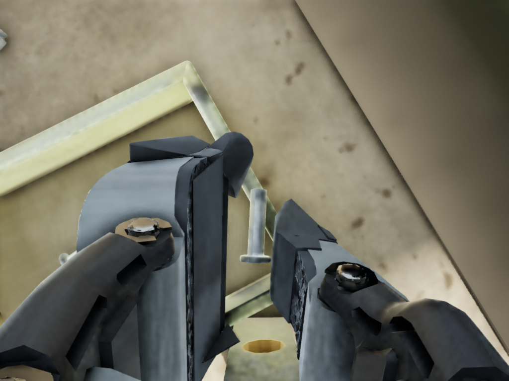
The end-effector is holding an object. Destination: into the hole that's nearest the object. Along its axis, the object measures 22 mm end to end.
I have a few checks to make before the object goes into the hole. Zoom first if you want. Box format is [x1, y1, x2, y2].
[140, 141, 380, 381]
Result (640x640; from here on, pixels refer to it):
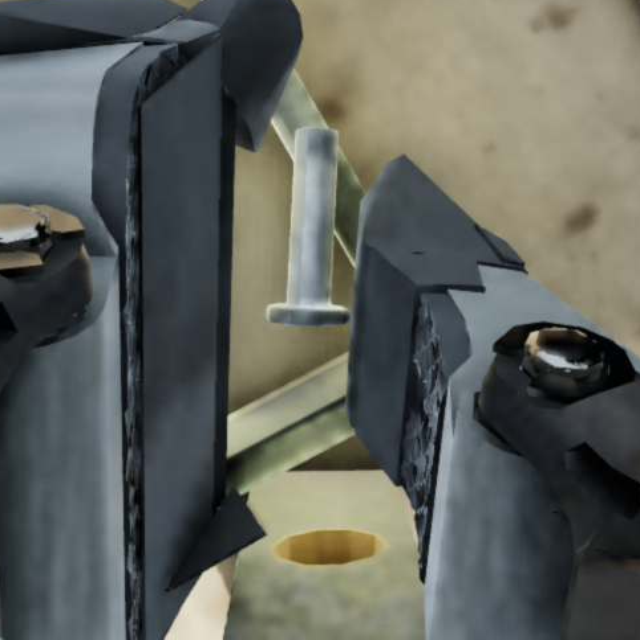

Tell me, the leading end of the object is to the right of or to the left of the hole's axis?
left

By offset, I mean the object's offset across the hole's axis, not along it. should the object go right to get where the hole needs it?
yes

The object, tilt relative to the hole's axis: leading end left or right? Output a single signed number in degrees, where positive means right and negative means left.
-4

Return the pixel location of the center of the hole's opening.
(328, 546)

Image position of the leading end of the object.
(307, 322)

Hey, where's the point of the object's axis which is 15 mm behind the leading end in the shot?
(314, 192)

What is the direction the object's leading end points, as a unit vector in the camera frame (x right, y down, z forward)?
[-0.05, 1.00, -0.07]

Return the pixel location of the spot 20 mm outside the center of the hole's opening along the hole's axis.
(326, 368)

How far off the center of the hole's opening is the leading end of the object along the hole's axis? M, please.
0.0254 m

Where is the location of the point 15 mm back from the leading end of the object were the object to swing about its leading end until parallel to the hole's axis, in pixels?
(305, 192)

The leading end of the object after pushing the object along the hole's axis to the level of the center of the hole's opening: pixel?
(310, 548)
